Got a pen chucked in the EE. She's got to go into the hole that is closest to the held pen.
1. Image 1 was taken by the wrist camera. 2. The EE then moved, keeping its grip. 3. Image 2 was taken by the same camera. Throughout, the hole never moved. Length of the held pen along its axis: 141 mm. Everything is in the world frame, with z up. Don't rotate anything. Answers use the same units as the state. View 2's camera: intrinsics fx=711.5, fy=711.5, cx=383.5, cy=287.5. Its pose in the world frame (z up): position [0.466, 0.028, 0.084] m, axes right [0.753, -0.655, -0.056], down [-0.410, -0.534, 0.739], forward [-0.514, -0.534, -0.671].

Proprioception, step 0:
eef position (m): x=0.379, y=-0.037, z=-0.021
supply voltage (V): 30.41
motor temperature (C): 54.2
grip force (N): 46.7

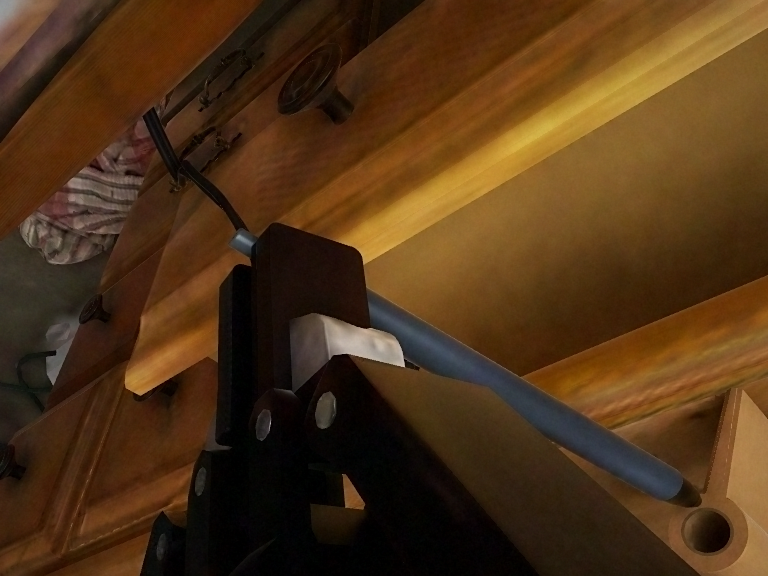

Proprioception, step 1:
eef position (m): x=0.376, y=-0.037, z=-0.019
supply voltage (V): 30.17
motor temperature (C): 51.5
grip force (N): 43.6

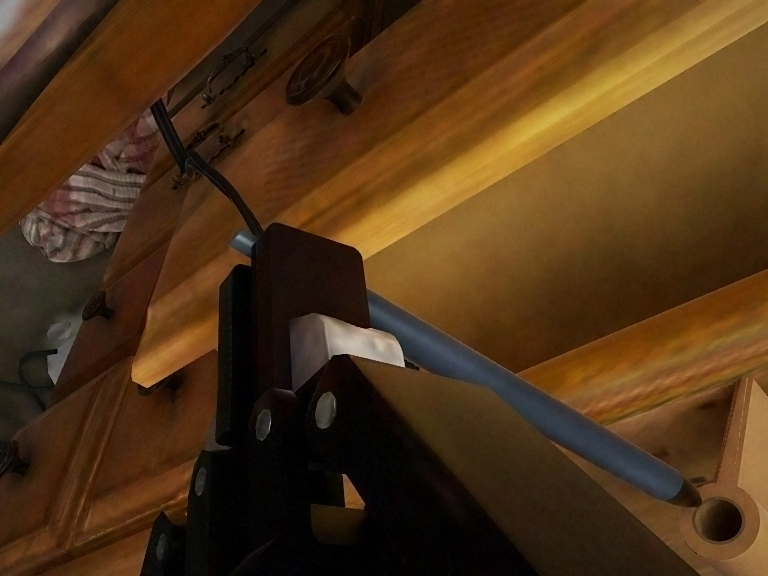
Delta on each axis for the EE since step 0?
x=-0.003, y=0.000, z=0.002
